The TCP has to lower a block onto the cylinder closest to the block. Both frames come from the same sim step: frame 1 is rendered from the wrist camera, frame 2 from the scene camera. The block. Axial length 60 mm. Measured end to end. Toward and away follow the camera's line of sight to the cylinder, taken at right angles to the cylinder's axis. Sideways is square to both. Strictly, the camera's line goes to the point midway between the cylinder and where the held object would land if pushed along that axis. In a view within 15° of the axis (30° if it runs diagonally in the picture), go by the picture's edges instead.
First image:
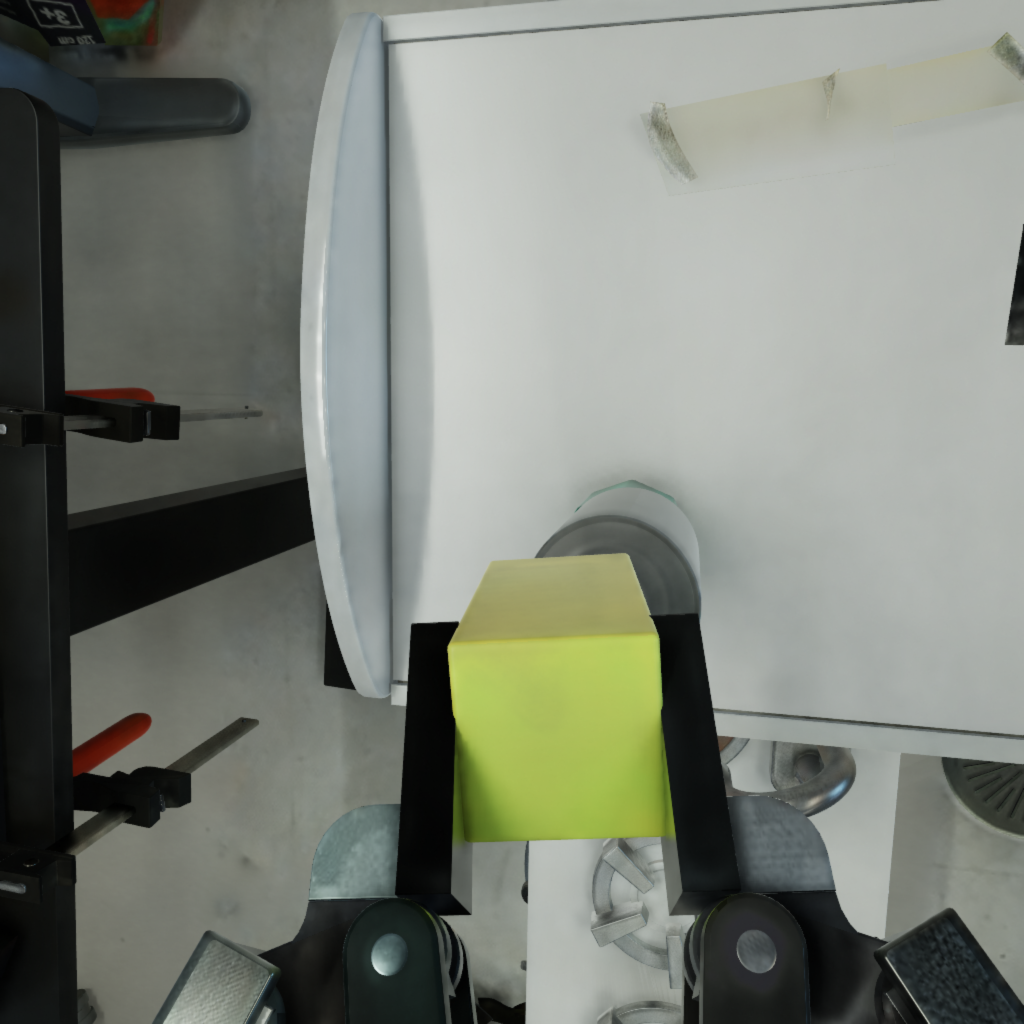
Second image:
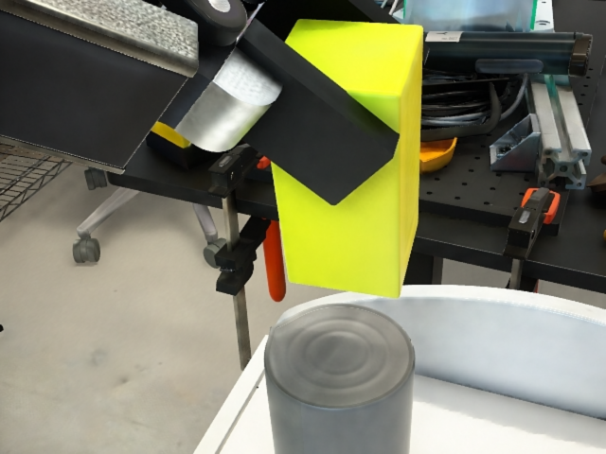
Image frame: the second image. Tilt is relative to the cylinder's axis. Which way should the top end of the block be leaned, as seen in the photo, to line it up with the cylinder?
Right
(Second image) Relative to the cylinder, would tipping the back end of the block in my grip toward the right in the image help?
Yes
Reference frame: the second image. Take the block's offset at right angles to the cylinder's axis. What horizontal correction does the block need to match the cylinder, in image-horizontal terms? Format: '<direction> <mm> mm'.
left 5.7 mm
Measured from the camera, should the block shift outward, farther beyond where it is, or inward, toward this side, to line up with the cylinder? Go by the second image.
Inward
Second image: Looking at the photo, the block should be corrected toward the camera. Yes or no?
Yes
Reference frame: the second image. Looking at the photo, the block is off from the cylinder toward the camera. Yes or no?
No
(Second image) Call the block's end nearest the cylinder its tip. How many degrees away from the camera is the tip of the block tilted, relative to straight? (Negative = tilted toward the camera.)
8°
